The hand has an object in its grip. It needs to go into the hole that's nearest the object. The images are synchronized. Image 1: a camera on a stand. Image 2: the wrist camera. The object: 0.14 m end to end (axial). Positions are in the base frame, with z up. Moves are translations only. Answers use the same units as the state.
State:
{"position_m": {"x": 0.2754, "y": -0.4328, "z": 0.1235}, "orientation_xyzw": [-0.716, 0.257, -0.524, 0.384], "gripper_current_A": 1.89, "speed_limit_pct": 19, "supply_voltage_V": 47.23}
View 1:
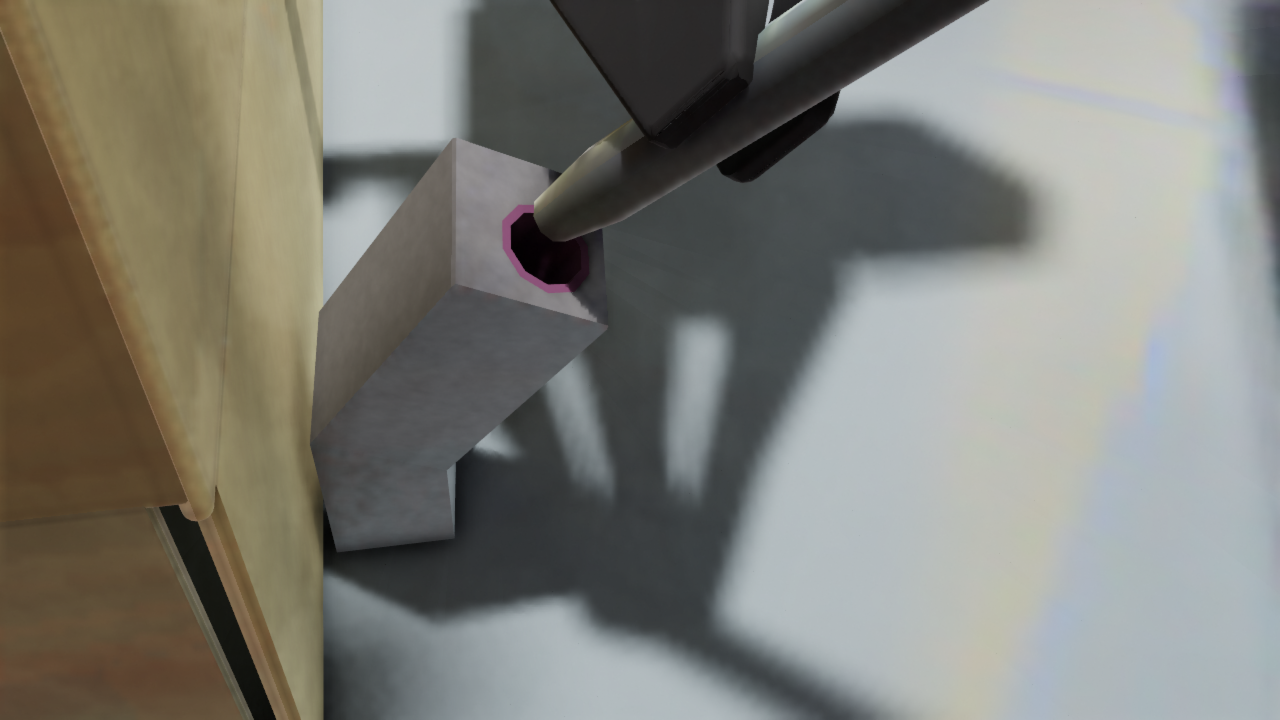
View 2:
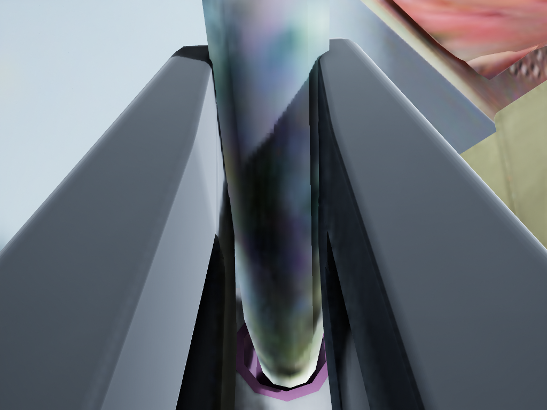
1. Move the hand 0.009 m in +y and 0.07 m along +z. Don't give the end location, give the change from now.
{"x": 0.0000, "y": 0.0090, "z": 0.0700}
